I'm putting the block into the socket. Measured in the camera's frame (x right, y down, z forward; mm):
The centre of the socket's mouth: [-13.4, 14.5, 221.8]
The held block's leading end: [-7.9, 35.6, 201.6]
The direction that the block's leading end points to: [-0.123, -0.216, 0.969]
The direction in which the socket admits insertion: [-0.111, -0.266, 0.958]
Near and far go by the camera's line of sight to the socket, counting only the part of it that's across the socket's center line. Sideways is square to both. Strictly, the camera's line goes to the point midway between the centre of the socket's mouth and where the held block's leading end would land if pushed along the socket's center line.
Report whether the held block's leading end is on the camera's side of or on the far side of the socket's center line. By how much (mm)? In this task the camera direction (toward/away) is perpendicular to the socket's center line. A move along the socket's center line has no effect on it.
Far side, 15.2 mm

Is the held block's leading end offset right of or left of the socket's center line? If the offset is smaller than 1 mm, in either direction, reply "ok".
ok

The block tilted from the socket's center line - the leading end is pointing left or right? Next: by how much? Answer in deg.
Left, 1°

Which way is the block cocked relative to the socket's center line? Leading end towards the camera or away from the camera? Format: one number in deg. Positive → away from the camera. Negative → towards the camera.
3
